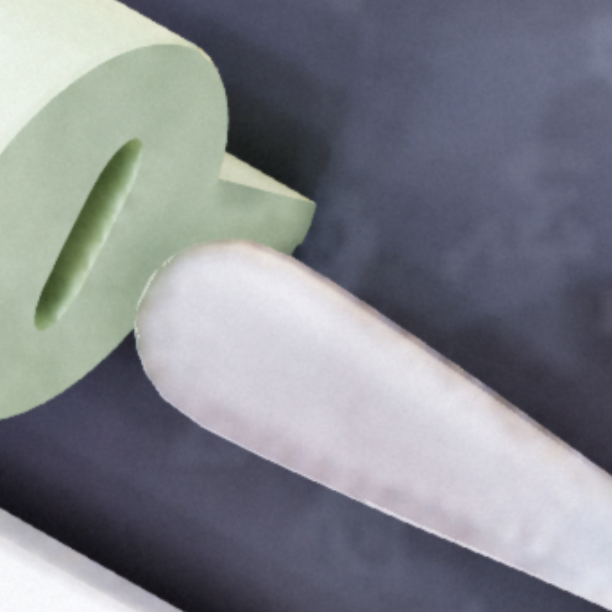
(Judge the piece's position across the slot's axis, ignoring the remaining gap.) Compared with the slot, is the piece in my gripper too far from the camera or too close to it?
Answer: It's too far from the camera.
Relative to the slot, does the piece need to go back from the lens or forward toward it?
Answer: Forward toward the lens, 5 mm.
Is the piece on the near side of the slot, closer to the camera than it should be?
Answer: No
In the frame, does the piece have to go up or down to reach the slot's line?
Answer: It has to go up in the frame.
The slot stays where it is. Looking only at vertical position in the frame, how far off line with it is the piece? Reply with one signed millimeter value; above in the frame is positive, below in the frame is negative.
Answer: -1 mm
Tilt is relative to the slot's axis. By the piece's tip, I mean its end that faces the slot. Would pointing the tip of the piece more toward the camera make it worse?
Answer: Yes
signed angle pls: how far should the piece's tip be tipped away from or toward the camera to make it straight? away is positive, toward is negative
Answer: +9°
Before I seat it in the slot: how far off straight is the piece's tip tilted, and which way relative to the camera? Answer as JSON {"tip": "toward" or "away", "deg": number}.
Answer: {"tip": "toward", "deg": 9}
